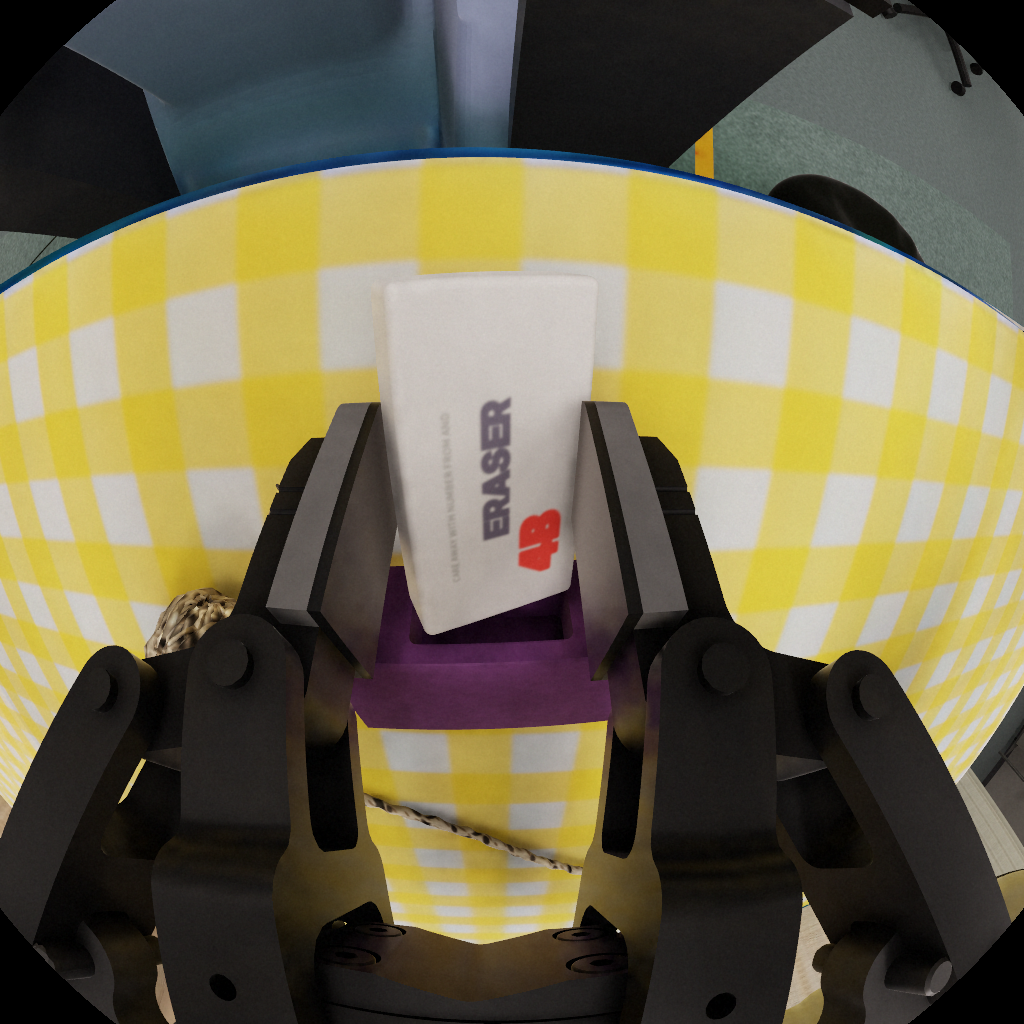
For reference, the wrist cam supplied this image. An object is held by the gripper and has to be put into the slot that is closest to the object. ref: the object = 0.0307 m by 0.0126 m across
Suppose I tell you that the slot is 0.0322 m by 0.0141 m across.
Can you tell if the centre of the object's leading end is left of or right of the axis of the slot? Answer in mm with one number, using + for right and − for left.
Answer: 0.4
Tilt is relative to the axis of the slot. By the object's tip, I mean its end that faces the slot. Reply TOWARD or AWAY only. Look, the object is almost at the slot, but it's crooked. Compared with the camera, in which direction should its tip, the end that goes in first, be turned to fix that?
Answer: AWAY
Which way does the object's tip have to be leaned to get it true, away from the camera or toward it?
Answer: Away
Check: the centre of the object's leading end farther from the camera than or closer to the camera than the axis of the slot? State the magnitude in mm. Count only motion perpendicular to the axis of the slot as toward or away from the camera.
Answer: Farther, 2.3 mm
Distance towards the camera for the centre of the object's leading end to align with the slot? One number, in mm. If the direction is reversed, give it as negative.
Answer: 2.3
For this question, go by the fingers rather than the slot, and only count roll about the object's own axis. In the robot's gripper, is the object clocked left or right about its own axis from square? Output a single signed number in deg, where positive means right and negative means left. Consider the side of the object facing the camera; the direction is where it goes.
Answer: 25
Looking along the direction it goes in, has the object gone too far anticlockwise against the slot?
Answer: Yes
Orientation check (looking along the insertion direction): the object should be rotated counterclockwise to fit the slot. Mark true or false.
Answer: False
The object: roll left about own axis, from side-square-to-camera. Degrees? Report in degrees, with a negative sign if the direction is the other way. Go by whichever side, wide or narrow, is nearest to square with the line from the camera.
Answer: -23
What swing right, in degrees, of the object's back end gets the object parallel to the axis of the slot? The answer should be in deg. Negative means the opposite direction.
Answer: -2
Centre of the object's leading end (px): (490, 594)
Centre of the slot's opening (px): (490, 613)
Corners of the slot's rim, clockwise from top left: (414, 587), (565, 582), (574, 638), (408, 644)
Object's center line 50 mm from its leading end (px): (486, 336)
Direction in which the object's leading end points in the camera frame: [-0.01, 0.83, 0.55]
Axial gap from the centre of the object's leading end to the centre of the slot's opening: 3.0 mm
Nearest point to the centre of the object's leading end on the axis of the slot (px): (489, 604)
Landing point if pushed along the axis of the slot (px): (491, 603)
